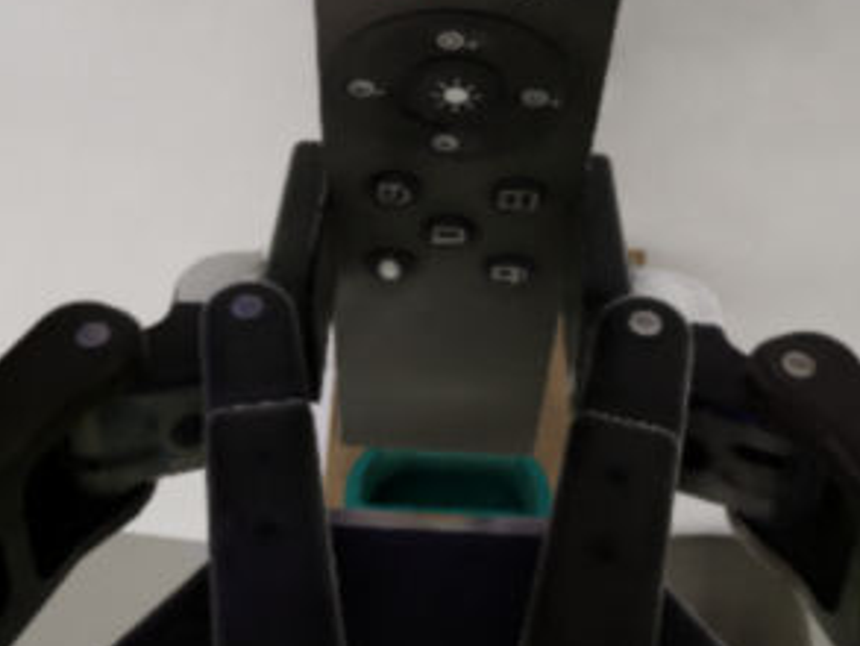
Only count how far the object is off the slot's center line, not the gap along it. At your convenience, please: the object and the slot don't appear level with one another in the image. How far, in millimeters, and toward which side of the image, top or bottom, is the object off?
Toward the top, 1.8 mm

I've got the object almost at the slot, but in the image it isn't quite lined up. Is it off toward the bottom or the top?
top

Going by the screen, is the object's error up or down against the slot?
The error is up on the screen.

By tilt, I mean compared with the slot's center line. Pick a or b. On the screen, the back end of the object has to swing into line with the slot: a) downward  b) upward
a

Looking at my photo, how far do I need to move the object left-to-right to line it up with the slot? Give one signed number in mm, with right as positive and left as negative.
+2.9 mm

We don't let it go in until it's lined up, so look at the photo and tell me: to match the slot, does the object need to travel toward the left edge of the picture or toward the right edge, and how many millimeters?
Toward the right edge, 2.9 mm

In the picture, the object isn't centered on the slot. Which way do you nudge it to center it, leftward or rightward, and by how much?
Rightward, 2.9 mm
